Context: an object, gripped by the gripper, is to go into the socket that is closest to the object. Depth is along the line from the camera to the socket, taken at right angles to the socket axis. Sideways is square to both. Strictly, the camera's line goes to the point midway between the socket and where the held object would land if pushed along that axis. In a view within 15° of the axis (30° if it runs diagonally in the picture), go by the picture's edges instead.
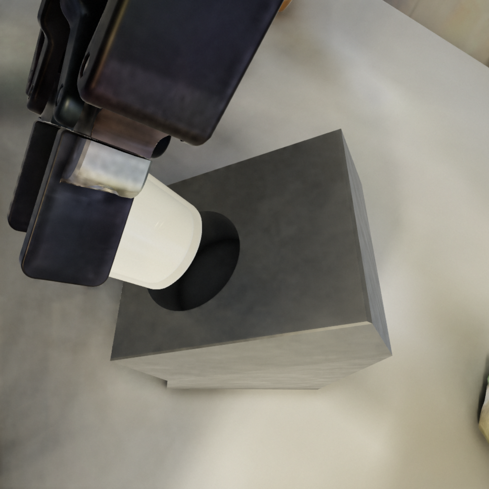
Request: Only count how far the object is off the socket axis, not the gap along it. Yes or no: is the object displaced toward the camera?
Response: No
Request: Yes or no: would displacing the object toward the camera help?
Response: Yes
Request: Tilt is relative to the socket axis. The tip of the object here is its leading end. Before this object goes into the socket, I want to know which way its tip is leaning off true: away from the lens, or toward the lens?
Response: Toward the lens
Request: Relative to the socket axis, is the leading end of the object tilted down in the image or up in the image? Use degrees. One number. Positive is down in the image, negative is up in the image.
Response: -11
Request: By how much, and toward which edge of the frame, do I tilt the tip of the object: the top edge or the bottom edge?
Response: 11° toward the bottom edge
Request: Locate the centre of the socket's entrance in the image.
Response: [190, 258]
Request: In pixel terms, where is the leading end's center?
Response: [174, 248]
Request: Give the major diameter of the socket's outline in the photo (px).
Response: 111 px
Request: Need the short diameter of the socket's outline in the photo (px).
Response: 81 px
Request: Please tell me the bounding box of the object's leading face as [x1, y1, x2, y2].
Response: [147, 208, 204, 290]
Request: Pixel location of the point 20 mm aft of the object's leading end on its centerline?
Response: [128, 224]
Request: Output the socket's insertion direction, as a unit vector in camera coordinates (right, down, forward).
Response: [0.43, 0.46, 0.78]
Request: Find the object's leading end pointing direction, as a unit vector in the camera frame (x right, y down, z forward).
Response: [0.68, 0.40, 0.61]
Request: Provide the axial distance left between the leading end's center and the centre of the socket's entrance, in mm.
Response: 5.8 mm
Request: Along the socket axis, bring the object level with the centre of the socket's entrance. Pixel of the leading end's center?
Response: [183, 254]
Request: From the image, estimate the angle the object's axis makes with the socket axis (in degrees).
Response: 17 deg
